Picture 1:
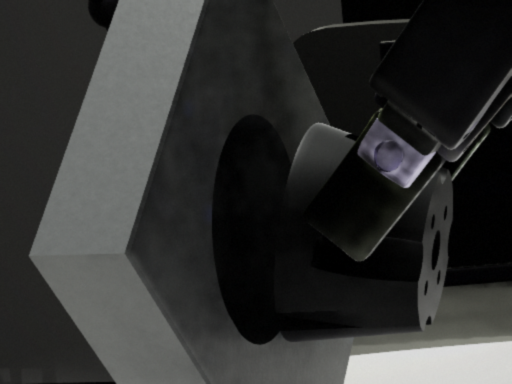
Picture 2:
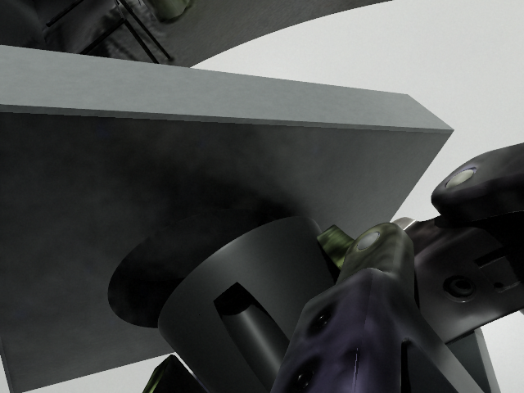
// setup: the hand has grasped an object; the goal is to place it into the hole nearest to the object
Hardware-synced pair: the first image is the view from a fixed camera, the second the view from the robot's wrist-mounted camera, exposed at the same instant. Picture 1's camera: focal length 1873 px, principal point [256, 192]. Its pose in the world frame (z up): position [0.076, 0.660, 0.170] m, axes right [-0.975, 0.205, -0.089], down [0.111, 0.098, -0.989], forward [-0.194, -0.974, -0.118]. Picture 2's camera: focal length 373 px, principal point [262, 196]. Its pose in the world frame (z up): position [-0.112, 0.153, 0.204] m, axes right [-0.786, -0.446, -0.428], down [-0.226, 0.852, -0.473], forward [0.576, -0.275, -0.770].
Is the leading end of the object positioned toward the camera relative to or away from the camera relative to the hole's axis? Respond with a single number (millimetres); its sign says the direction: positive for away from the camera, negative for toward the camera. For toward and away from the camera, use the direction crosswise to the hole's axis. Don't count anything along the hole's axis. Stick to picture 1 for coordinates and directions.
11.7
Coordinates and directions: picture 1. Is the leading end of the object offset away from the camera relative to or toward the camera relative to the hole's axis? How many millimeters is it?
11.7 mm away
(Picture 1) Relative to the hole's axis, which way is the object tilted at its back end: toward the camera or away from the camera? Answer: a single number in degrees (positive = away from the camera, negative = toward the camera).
7
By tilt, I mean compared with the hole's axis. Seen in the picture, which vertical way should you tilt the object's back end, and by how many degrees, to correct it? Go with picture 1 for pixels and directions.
Up, 9°
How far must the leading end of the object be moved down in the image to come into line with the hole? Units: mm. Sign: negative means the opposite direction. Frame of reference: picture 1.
-1.3
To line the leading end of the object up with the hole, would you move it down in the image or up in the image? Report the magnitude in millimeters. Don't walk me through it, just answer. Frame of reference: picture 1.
1.3 mm up
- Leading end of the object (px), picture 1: [305, 232]
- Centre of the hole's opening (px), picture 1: [258, 229]
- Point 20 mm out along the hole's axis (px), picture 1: [325, 227]
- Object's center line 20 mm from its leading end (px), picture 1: [373, 241]
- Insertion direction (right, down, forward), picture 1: [-0.92, 0.04, 0.38]
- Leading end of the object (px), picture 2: [245, 281]
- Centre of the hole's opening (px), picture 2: [205, 275]
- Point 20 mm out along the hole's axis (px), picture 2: [224, 324]
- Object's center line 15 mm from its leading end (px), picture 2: [269, 318]
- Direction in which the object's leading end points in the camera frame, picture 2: [-0.55, -0.68, 0.49]
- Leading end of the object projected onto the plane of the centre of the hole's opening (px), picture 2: [235, 259]
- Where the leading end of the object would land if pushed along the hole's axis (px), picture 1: [274, 233]
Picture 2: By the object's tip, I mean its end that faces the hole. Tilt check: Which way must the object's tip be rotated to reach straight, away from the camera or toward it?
The tip must be rotated 8° away from the camera.
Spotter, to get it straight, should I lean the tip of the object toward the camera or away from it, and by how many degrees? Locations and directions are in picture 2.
Away from the camera, 8°
